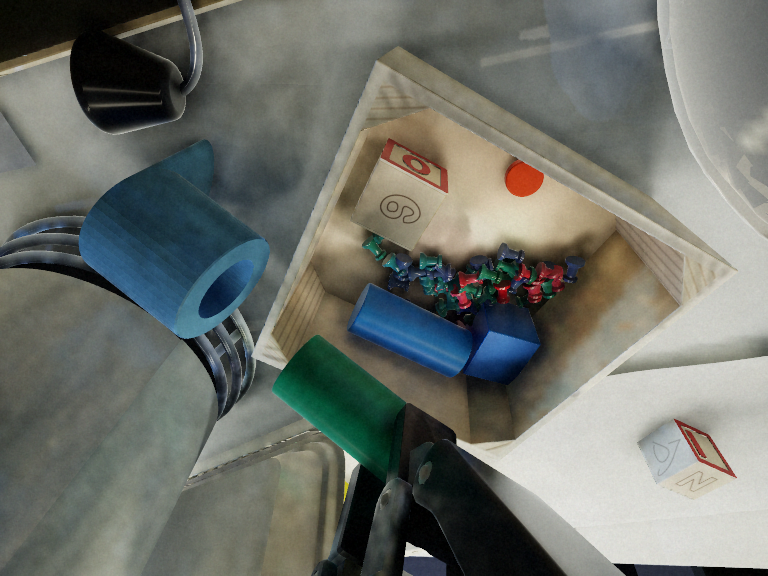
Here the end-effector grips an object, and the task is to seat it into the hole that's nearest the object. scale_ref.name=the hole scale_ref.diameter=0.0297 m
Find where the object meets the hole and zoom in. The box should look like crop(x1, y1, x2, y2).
crop(130, 220, 440, 530)
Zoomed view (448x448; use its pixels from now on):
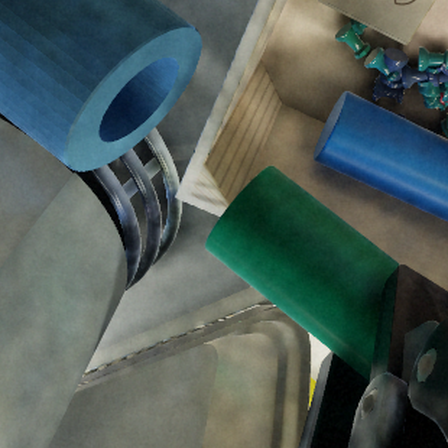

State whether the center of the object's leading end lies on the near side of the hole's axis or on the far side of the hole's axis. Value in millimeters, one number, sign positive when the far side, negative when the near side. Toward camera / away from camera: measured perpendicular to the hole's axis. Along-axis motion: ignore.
-3.9
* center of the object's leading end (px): [239, 205]
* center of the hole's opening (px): [140, 99]
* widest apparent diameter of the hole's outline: 110 px
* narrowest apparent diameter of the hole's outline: 40 px
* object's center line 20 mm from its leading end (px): [298, 252]
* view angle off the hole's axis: 69 degrees
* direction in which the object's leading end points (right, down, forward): [-0.80, -0.60, 0.09]
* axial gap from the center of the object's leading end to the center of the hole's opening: 40.9 mm
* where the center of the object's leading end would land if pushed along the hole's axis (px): [121, 113]
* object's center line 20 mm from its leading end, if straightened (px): [298, 251]
